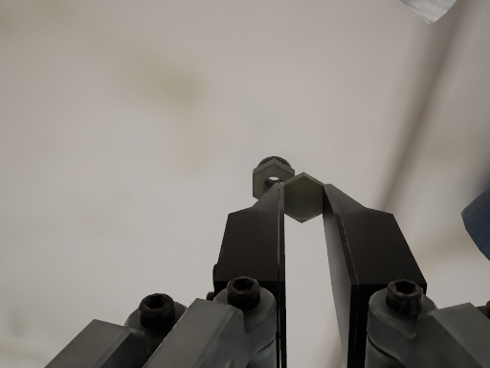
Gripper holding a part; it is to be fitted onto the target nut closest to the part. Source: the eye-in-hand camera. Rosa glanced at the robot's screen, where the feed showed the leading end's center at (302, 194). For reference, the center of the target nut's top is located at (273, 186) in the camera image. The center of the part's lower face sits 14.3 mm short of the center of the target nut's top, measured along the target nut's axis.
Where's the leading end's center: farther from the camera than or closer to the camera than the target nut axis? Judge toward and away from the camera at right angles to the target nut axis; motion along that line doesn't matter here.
closer

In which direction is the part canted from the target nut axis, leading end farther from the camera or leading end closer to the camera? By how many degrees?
1 degree farther

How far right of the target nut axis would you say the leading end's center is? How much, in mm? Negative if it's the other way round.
9.0

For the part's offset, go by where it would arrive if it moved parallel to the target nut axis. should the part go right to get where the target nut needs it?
no
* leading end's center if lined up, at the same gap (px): (271, 205)
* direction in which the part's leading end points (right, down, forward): [0.07, -0.36, 0.93]
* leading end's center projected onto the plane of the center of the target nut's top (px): (301, 176)

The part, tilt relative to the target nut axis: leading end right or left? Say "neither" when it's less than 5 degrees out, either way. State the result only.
neither
